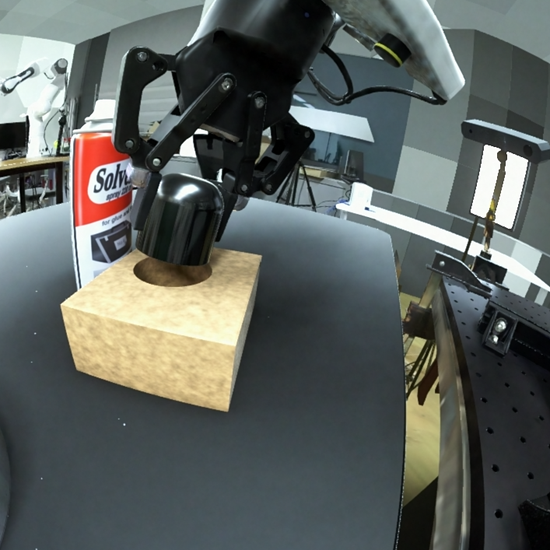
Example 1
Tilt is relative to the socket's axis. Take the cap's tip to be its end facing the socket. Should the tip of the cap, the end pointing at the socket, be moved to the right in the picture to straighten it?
Yes
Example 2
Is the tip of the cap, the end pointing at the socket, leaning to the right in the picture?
No
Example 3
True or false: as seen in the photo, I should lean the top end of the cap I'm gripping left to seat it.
True
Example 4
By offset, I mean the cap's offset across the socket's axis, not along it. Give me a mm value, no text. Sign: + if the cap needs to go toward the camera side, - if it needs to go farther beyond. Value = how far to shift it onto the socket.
3.1
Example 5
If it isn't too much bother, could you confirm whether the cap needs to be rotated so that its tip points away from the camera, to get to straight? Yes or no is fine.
Yes
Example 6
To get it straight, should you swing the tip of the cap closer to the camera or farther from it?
farther
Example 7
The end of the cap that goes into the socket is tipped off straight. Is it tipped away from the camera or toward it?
toward
